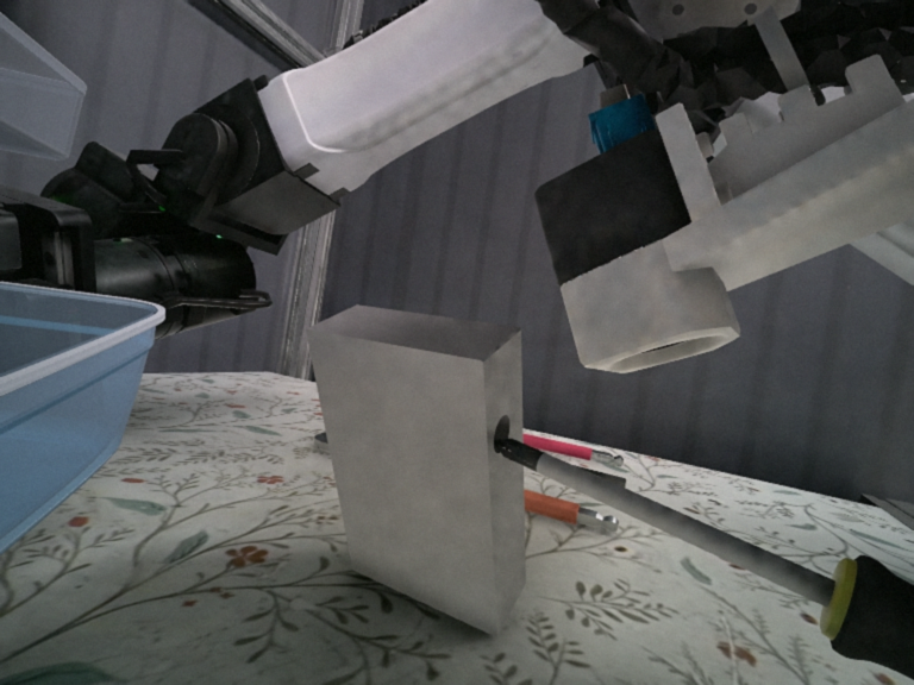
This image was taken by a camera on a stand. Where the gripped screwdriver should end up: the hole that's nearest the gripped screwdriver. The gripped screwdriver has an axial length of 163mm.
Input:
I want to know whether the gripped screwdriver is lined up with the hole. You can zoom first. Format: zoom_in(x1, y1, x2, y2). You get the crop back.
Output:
zoom_in(450, 360, 610, 520)
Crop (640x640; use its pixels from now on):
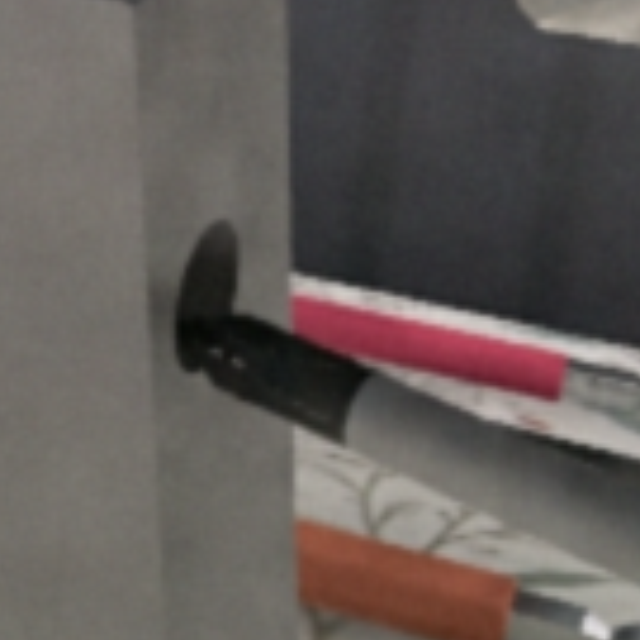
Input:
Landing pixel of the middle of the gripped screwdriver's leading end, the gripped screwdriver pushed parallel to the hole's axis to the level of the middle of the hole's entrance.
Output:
[176, 325]
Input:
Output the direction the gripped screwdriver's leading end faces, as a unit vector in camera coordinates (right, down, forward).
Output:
[-0.78, -0.26, 0.57]
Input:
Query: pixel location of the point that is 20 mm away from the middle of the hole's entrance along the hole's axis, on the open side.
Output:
[482, 366]
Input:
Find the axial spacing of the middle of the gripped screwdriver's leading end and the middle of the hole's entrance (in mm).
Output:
0
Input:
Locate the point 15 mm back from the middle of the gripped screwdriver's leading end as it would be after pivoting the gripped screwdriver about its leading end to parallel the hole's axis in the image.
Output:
[385, 380]
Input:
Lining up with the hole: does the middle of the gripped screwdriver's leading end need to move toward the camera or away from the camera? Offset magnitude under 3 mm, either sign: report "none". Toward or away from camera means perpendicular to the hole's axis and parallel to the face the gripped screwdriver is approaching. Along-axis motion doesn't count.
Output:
Away
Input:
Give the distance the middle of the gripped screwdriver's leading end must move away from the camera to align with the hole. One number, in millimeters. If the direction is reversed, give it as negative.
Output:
+4
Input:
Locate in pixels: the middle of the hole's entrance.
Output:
[207, 296]
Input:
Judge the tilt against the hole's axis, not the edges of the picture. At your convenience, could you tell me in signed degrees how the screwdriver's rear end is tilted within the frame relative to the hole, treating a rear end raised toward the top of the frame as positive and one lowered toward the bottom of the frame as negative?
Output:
-9°
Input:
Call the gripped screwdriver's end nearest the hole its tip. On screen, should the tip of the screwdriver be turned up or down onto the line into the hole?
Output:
down
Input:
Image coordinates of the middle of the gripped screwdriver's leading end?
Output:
[178, 325]
